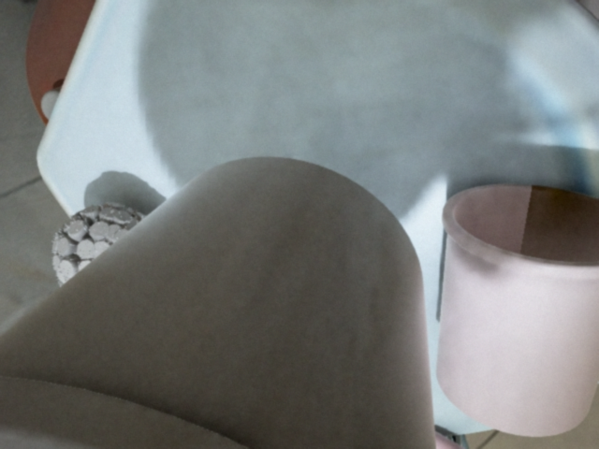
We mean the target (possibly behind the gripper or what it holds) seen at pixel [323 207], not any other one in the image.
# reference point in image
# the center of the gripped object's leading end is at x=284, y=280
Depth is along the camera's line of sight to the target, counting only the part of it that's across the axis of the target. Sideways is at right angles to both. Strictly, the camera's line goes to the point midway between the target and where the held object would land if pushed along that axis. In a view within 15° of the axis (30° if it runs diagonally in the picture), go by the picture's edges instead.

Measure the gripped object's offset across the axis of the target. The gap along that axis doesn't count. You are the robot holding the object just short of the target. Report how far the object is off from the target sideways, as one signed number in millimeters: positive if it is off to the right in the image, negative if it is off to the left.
+2.4 mm
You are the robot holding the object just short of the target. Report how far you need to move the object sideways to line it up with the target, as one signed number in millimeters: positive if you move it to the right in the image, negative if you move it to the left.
-2.4 mm
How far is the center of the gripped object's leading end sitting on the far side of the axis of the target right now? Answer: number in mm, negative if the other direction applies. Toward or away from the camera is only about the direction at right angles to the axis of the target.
-8.4
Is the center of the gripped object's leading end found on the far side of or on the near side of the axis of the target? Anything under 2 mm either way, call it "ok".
near side
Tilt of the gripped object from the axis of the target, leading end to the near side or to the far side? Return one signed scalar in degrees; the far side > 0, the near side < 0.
-7
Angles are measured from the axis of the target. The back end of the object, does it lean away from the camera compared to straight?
Yes
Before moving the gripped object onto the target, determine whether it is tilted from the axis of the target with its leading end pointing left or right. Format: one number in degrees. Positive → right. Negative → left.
-4
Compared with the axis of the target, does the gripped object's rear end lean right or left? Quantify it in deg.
right, 4 degrees
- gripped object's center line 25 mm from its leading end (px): x=271, y=311
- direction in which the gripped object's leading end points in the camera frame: [0.23, -0.51, 0.83]
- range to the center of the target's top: 40.1 cm
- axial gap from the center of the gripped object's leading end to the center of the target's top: 119.8 mm
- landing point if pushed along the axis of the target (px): x=331, y=199
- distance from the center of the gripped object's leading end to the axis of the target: 8.8 mm
